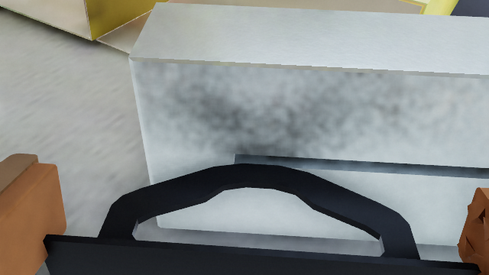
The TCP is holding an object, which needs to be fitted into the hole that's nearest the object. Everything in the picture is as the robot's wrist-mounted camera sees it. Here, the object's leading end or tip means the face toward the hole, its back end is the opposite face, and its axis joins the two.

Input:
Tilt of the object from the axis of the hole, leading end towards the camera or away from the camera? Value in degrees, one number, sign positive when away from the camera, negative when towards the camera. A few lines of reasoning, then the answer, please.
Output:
If it were straight, the object would be seen about 45° from end-on
It's seen about 41° from end-on
Its back end leans 45 - 41 = 4° towards the camera, so its leading end points away from the camera
Answer: +4

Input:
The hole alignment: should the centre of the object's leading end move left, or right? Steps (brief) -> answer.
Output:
Leading end at [260, 167], hole at [366, 166]
Gap along the axis ≈ 1.5 mm
Pushed straight in, it lands at [261, 161]
Its miss has a component of 104.6 px left
Scale that way ≈ 5.21 px/mm
Offset = 104.6 / 5.21 = 20.1 mm
Answer: Right

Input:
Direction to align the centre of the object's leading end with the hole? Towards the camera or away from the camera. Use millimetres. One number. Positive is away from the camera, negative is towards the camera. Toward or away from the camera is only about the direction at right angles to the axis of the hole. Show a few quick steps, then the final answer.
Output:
Leading end at [260, 167], hole at [366, 166]
Gap along the axis ≈ 1.5 mm
Pushed straight in, it lands at [261, 161]
Its miss has a component of 13.2 px towards the camera
Scale that way ≈ 3.68 px/mm
Offset = 13.2 / 3.68 = 3.6 mm
Answer: +3.6

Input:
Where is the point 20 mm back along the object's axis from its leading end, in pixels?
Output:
[256, 250]

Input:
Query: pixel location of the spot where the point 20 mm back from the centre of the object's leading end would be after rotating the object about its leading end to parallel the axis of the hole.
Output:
[257, 256]

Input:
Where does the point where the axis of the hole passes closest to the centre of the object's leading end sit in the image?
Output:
[367, 172]
